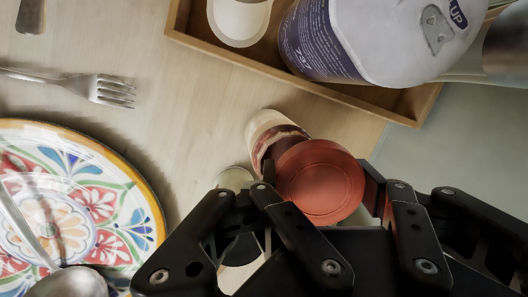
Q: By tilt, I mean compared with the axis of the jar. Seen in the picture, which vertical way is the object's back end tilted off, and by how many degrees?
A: Down, 5°
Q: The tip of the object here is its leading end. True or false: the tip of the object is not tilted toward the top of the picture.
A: False
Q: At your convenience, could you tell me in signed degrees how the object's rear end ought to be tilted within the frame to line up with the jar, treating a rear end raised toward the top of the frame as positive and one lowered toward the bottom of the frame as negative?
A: +5°
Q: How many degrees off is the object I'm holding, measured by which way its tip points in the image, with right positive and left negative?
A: 8°
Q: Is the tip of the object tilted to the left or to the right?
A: The tip is tilted to the right.
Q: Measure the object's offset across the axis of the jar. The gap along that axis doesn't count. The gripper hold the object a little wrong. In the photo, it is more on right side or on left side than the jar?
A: Right side
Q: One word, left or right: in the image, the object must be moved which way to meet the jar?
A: left
